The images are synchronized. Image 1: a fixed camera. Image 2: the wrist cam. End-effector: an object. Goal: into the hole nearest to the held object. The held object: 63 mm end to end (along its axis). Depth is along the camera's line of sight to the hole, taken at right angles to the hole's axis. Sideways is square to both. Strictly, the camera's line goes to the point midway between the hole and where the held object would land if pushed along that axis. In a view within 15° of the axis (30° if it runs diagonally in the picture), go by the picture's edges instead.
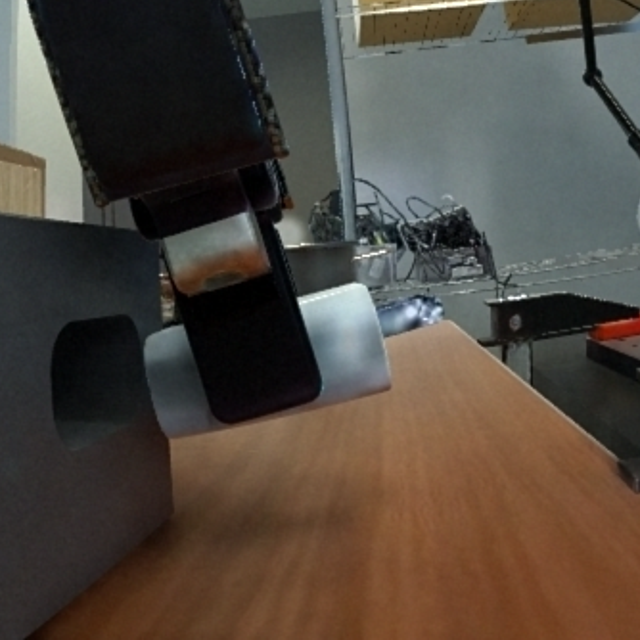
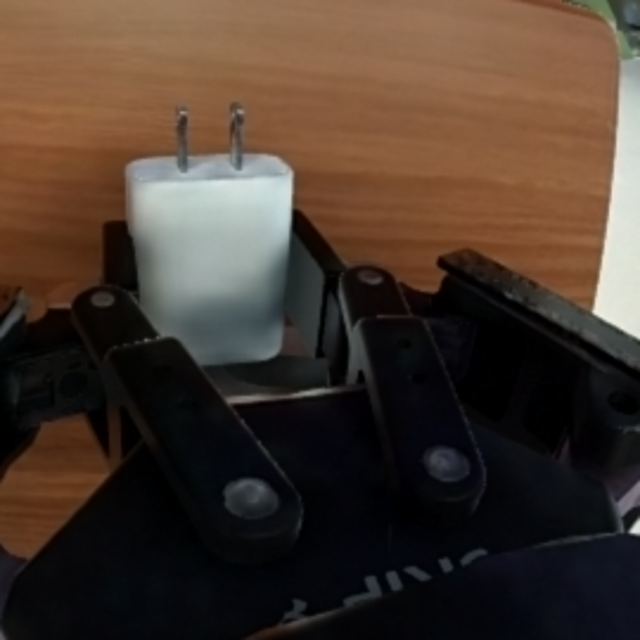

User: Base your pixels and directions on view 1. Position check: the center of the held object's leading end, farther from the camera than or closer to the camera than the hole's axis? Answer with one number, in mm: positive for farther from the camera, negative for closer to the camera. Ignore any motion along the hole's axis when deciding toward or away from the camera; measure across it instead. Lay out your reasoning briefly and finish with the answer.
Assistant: View 1: leading end at (168, 380), hole at (102, 377)
View 2: leading end at (206, 342), hole at (295, 370)
Let g be the gap along the axis, d the offset away from view 1's camera, and s the offset downward in view 1
s ≈ 0.3 mm
In view 1 it looks 14.9 mm out along the axis: 0.9 g + 0.44 d = 14.9
In view 2 it looks -24.2 mm across the axis (right is positive): -0.98 d - 0.21 s = -24.2
Solving: g = 4.5 mm, d = 24.6 mm
Final answer: +24.6
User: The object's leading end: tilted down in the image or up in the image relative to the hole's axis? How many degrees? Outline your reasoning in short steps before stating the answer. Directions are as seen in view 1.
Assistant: Leading end at (168, 380)
50 mm back along its center line: (385, 329)
If it were straight, that would be at (392, 373)
The difference has a component of 45.9 px up in the image
At about 4.52 px/mm, that's 45.9 / 4.52 = 10.2 mm
Its back end leans asin(10.2 / 50) = 12° that way, so its leading end points down in the image
Final answer: 12 degrees down
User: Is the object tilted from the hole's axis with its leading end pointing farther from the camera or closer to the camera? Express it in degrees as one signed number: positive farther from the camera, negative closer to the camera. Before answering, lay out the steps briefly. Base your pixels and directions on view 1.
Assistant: If it were straight, the object would be seen about 69° from end-on
It's seen about 78° from end-on
Its back end leans 78 - 69 = 9° farther from the camera, so its leading end points closer to the camera
Final answer: -9
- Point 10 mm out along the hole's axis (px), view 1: (149, 379)
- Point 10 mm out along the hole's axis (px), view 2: (303, 335)
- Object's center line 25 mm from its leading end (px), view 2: (207, 254)
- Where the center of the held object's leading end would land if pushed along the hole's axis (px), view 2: (203, 358)
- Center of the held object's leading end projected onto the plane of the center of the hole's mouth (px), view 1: (150, 380)
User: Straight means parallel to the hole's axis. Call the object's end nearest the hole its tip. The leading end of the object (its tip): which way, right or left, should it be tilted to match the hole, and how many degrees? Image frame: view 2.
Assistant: Left, 6°
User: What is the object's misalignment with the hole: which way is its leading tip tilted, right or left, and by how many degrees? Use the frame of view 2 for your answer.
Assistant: Right, 6 degrees
